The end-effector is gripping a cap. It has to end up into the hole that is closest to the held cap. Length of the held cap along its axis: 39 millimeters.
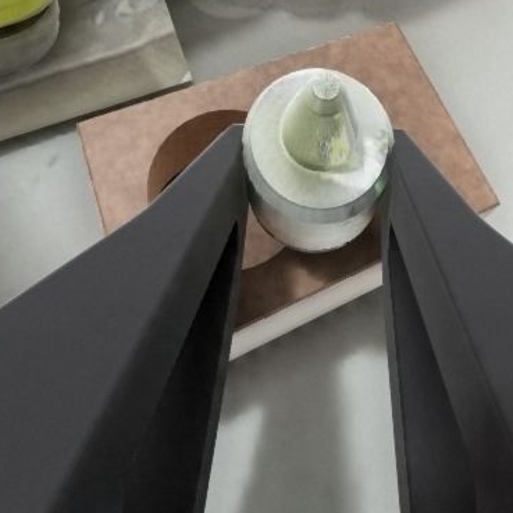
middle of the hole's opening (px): (228, 184)
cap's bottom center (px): (312, 181)
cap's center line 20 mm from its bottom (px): (315, 138)
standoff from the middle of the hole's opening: 7.3 mm
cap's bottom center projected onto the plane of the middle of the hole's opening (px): (305, 196)
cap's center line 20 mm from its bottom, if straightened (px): (335, 132)

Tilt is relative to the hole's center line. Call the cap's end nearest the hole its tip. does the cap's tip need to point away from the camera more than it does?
no

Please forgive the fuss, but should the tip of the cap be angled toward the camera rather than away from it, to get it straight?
Yes

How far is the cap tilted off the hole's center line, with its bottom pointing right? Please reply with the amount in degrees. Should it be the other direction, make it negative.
7

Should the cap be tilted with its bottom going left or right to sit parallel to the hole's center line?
left
